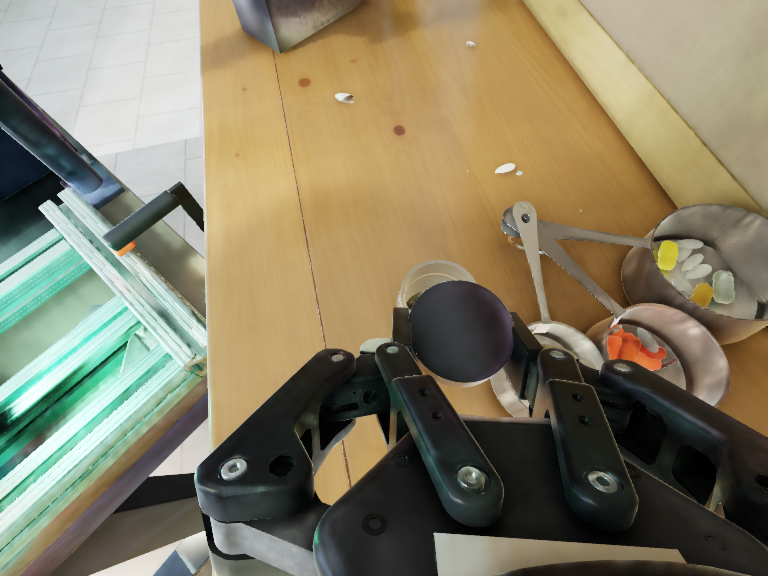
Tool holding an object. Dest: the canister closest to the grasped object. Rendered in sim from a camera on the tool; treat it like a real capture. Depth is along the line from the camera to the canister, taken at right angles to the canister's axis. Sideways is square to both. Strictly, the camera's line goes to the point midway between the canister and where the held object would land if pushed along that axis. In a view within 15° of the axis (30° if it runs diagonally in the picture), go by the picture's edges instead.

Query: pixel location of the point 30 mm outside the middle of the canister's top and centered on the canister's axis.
(447, 262)
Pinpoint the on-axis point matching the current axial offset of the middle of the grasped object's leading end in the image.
(441, 287)
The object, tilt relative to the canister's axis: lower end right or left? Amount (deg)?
Left, 2°
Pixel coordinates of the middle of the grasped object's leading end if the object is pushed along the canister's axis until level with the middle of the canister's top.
(453, 341)
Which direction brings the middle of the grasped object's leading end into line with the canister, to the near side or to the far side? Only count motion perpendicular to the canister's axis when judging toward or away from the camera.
Far side
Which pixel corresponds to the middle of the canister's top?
(439, 293)
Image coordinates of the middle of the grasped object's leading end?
(456, 336)
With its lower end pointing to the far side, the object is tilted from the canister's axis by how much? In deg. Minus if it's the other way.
1
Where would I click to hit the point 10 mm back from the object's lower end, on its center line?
(460, 329)
